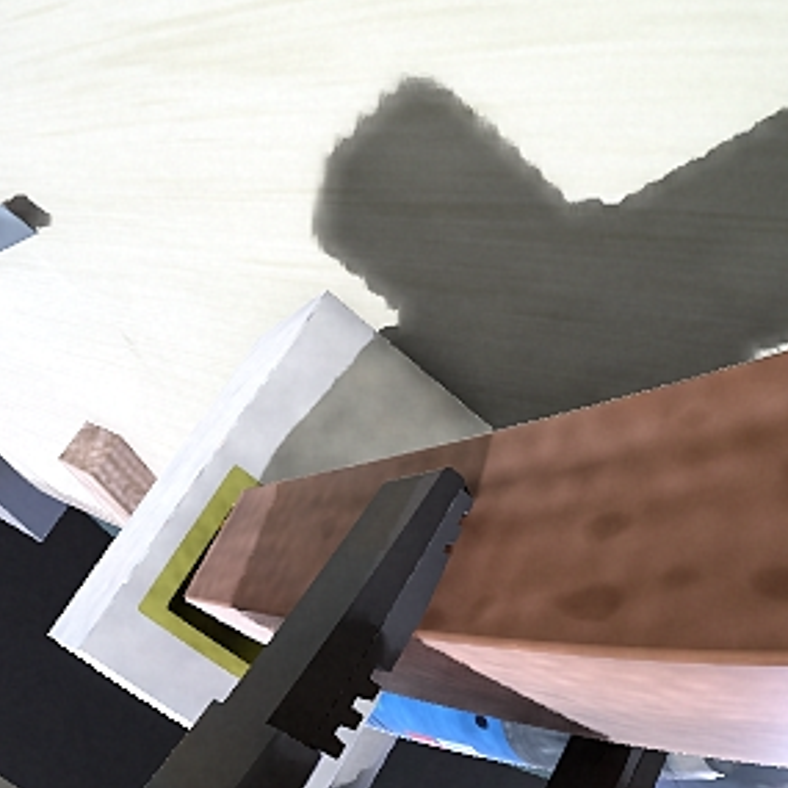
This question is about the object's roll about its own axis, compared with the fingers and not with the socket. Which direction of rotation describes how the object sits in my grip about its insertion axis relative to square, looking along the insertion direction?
Counterclockwise
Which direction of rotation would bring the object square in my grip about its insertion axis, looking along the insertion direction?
Clockwise
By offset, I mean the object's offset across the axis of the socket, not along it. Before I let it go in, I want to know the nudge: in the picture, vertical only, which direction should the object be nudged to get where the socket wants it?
Down
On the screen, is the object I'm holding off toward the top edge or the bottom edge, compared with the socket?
top
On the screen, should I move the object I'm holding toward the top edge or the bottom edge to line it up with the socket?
bottom
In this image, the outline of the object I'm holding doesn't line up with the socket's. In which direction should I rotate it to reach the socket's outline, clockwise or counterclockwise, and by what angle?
Clockwise, 5°.
